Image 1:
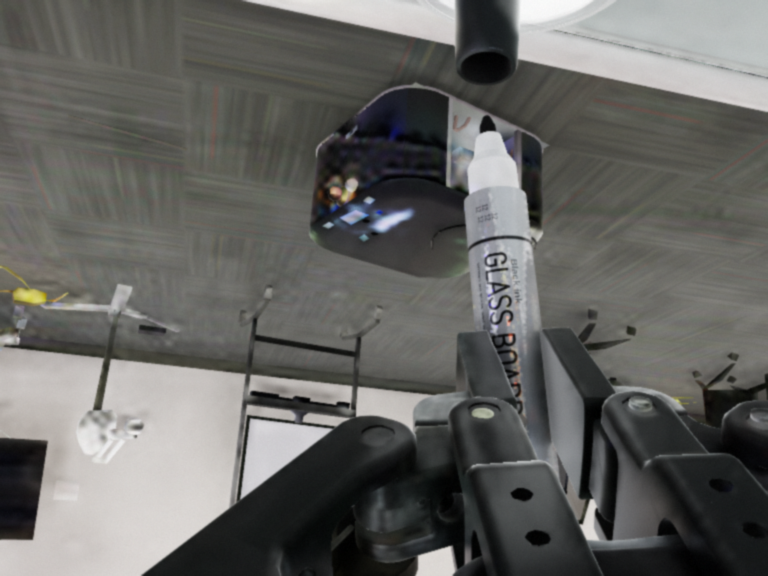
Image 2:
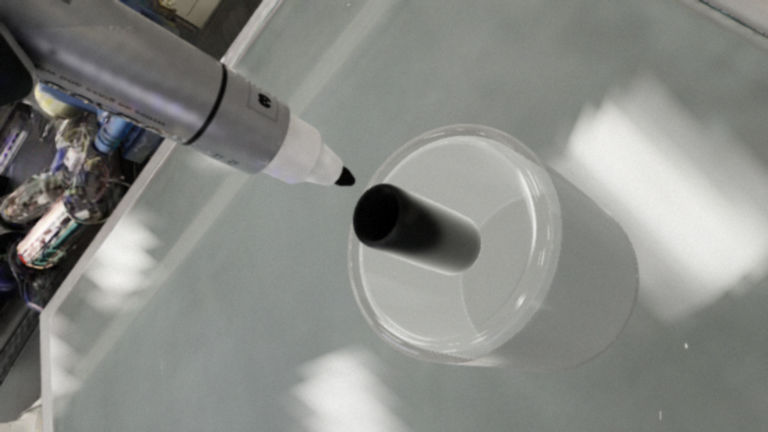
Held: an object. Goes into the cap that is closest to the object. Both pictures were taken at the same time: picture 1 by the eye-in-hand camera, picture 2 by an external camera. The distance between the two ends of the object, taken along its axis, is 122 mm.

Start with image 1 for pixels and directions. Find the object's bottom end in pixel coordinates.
(486, 116)
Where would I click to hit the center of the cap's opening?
(486, 67)
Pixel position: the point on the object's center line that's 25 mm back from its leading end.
(495, 202)
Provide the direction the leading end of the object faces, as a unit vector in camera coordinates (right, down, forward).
[-0.05, -0.95, 0.32]
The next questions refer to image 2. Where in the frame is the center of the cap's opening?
(376, 214)
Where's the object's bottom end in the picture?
(353, 182)
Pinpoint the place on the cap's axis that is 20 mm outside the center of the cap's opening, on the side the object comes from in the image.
(317, 190)
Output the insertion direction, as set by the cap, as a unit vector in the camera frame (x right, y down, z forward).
[0.62, 0.25, 0.75]
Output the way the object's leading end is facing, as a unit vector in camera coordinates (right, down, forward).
[0.66, 0.32, 0.68]
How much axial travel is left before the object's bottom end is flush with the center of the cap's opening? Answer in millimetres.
11.6 mm
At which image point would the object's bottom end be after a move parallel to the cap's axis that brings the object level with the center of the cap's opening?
(385, 196)
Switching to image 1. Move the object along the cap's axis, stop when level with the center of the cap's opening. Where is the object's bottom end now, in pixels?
(486, 78)
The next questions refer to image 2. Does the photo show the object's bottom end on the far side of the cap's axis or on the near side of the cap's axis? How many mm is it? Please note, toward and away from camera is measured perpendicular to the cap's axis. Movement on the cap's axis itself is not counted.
0.4 mm to the near side
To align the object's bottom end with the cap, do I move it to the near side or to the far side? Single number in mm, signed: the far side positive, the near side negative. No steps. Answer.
0.4
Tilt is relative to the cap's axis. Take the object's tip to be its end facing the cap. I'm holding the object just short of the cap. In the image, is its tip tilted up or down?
Down
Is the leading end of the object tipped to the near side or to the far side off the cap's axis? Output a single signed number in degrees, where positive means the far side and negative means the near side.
-6
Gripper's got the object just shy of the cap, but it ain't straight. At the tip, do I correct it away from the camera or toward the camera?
Away
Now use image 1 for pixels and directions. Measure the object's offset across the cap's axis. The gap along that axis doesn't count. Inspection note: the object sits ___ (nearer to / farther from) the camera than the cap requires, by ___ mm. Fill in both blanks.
Farther from, 4.7 mm
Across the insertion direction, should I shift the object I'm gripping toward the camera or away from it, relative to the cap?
I should shift it toward the camera.
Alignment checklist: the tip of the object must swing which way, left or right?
right
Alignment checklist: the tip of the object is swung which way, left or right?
left
